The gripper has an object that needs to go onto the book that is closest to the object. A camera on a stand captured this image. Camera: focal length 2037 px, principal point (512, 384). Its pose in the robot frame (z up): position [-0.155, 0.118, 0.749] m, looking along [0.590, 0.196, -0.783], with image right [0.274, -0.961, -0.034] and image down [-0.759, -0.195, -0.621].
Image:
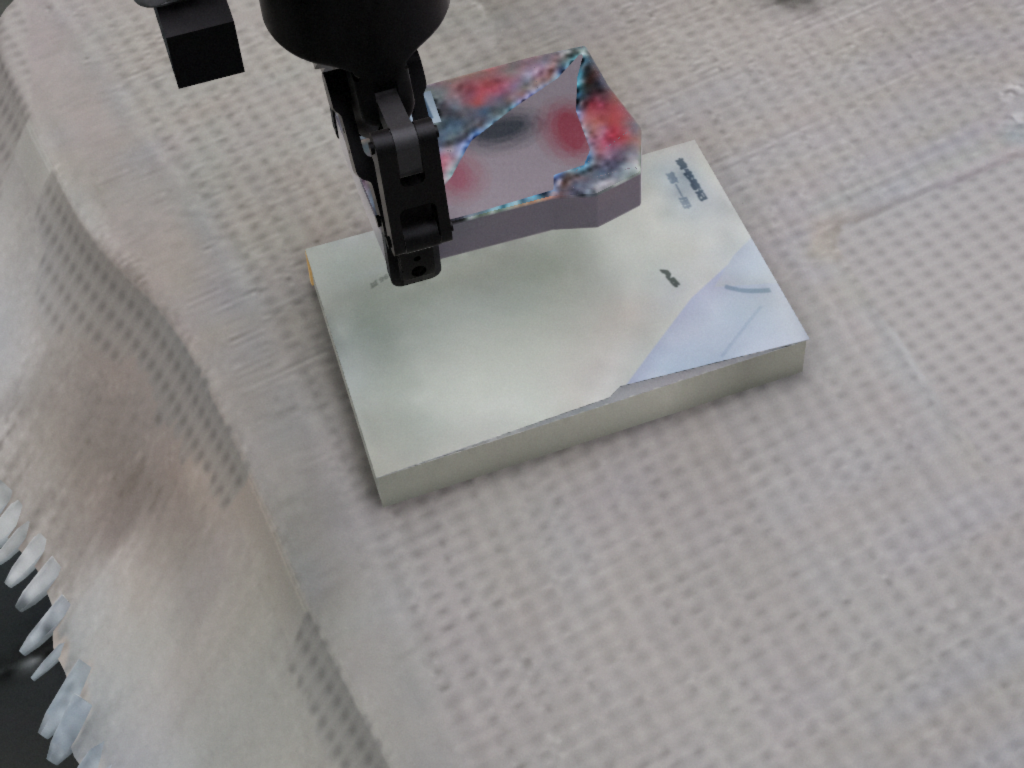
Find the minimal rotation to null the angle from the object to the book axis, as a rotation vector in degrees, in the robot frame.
[2, 0, 0]
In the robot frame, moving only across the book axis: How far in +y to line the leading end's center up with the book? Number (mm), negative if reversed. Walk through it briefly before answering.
Move right ≈ 18.4 mm, along [0.30, -0.95, 0.00]
Move away from the camera ≈ -6.0 mm, along [0.95, 0.30, 0.00]
y: 18.4 × -0.95 + -6.0 × 0.3 = -19.3 mm
So: -19.3
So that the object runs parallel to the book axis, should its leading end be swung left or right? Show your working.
Leading end at (499, 177)
20 mm back along its center line: (496, 145)
If it were straight, that would be at (497, 145)
The difference has a component of 1.2 px left
At about 2.3 px/mm, that's 1.2 / 2.3 = 0.5 mm
Its rear end leans asin(0.5 / 20) = 1° that way, so its leading end points right
So: left
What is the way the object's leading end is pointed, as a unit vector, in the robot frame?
[0.00, -0.03, -1.00]
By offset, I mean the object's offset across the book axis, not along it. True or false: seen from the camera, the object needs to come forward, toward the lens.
True
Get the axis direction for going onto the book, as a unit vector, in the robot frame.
[0.00, 0.00, -1.00]
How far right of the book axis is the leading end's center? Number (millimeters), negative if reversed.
-18.4
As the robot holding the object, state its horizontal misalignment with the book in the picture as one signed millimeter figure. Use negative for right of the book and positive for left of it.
+18.4 mm
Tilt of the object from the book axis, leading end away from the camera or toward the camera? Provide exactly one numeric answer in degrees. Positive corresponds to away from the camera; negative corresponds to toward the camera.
-1
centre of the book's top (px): (545, 297)
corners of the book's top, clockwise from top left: (290, 252), (694, 138), (815, 343), (377, 476)
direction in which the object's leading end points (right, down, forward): [0.06, 0.63, 0.78]
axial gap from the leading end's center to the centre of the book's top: 75.0 mm
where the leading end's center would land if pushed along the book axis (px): (505, 289)
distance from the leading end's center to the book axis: 19.4 mm
